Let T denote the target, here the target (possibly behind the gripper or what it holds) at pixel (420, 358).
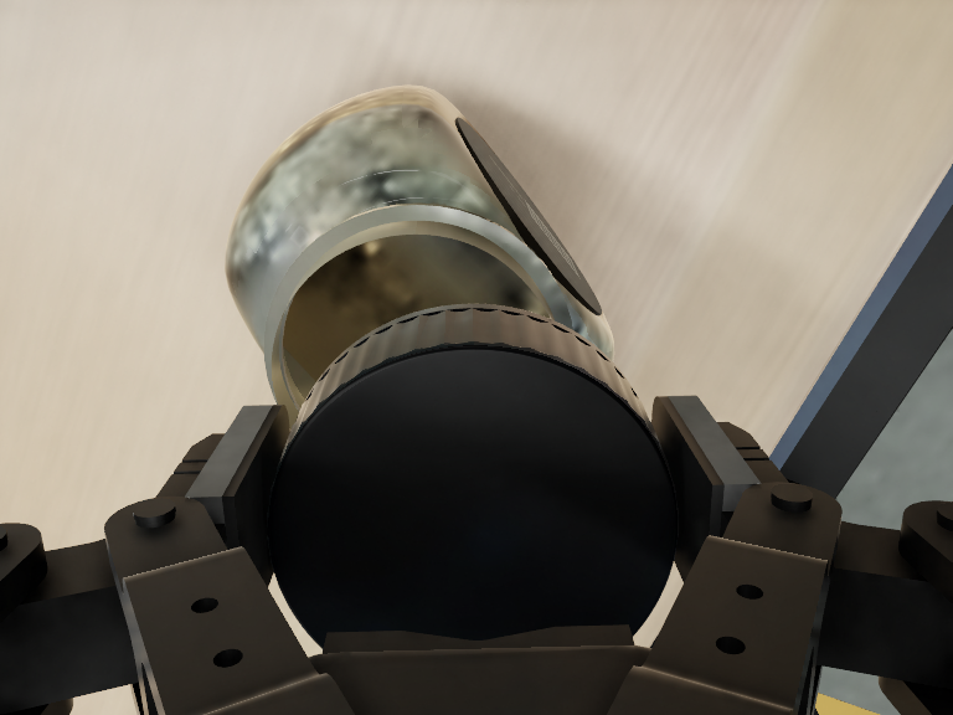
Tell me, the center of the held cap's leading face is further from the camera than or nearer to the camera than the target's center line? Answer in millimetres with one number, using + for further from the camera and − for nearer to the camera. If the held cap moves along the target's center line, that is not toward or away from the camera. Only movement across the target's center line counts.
10.4

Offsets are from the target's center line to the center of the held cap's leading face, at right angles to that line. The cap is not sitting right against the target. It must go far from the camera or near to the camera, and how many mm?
Near to the camera, by 10.4 mm.

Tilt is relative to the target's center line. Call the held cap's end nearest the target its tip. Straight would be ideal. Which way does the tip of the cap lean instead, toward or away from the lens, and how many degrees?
Away from the lens, 4°

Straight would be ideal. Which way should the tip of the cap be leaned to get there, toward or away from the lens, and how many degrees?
Toward the lens, 4°

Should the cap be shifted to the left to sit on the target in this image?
Yes

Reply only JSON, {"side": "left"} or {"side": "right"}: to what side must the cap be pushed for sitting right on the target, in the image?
{"side": "left"}

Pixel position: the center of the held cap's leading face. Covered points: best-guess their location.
[472, 480]

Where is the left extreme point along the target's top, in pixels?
[262, 356]

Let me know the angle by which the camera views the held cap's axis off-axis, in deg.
27°

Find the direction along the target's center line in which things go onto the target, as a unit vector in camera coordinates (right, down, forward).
[-0.03, -0.38, 0.92]

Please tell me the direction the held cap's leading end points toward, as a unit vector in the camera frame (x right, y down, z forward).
[-0.02, -0.32, 0.95]

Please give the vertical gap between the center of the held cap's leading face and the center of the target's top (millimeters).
29.8 mm

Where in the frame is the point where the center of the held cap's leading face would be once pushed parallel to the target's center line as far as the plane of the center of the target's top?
[469, 405]

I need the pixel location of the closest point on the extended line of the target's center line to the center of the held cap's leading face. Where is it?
[414, 426]
